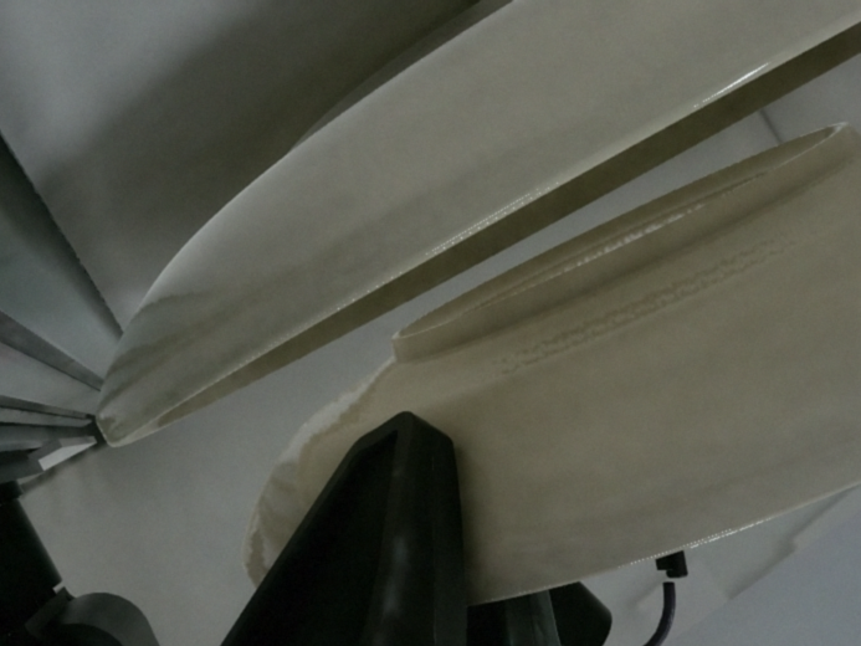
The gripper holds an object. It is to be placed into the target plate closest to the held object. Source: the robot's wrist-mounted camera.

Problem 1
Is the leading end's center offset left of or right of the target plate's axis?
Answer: Right
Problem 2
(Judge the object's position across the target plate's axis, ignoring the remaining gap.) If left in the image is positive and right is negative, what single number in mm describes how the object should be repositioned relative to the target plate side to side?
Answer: +2.9 mm
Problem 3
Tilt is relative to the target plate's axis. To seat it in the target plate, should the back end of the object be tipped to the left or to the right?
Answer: right
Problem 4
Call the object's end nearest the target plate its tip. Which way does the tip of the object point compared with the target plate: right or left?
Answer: Right
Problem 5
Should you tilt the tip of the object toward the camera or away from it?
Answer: away
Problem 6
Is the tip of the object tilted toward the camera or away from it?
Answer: toward
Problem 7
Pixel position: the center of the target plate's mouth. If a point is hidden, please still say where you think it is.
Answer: [568, 206]
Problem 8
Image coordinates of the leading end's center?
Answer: [600, 236]
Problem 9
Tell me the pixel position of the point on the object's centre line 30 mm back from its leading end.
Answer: [657, 357]
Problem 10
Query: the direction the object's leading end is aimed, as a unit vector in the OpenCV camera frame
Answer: [-0.44, -0.89, -0.07]
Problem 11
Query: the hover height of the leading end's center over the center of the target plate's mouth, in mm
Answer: 8.7 mm
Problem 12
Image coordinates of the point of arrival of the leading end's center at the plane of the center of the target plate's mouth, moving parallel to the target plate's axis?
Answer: [581, 201]
